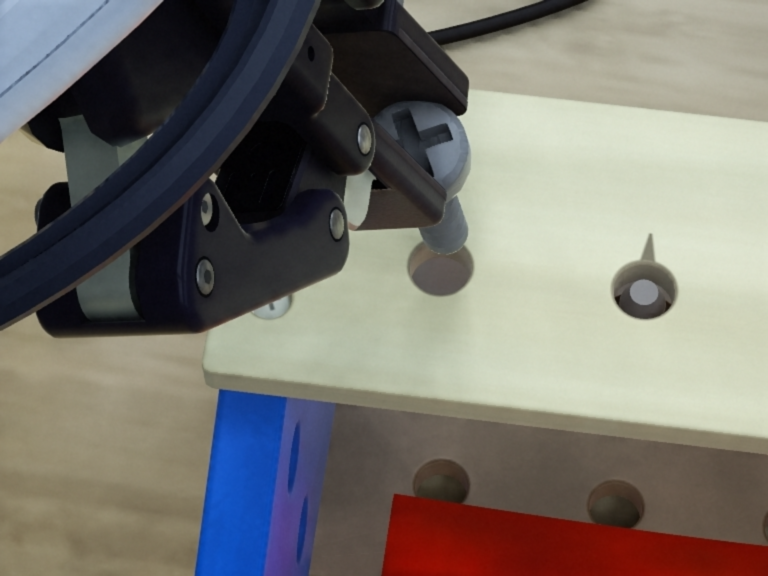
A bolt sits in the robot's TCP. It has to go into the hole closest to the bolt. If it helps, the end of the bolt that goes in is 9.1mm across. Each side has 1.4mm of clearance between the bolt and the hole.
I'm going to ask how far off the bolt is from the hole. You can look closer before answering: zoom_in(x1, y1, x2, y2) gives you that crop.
zoom_in(370, 190, 500, 320)
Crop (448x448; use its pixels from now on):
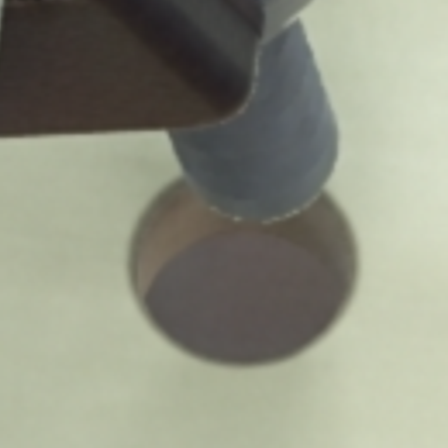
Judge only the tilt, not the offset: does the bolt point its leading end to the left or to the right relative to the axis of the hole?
Right
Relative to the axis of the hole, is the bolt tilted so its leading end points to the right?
Yes
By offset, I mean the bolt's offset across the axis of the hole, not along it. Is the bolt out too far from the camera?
Yes
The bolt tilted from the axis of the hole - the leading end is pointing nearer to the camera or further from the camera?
Further
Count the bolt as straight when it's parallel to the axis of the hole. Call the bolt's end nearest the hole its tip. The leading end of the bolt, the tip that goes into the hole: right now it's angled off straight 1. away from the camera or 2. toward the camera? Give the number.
1
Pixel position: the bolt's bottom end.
(269,173)
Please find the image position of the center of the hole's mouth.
(243,262)
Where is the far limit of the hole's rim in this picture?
(243,166)
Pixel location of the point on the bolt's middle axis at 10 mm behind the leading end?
(246,112)
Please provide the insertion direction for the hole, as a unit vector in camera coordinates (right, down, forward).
[0.02, 0.44, 0.90]
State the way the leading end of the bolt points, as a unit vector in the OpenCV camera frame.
[0.15, 0.33, 0.93]
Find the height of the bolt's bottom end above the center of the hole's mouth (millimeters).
6.6 mm
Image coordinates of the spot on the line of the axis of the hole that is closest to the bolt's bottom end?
(242,210)
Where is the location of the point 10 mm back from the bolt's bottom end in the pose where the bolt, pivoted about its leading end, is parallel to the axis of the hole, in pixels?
(269,92)
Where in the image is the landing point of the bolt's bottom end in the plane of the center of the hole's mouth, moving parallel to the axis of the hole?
(269,225)
